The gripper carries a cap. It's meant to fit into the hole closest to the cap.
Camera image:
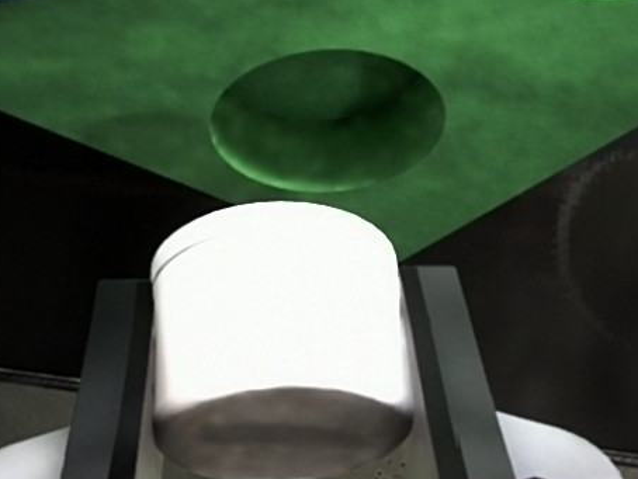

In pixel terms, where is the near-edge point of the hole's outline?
(326,48)
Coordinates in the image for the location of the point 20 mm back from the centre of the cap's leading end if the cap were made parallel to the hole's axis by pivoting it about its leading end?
(280,420)
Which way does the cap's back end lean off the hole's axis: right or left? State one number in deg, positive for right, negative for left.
1
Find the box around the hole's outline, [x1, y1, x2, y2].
[210, 49, 445, 191]
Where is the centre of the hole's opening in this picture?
(328,127)
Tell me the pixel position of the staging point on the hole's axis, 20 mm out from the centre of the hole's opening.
(339,253)
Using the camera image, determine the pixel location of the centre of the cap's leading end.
(274,268)
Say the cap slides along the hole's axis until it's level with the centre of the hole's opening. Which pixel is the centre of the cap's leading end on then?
(268,142)
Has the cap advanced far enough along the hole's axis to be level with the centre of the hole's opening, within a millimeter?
No
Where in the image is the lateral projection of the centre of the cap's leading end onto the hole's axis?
(339,254)
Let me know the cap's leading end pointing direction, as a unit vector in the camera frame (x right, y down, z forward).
[-0.05, -0.78, 0.62]
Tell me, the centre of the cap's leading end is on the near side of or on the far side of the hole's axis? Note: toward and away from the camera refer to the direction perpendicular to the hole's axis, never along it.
Far side
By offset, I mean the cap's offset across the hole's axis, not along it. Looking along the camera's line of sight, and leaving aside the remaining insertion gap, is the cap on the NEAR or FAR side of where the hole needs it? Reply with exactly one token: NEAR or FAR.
FAR
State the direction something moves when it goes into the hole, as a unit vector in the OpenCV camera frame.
[-0.04, -0.79, 0.61]
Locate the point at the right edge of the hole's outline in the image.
(447,119)
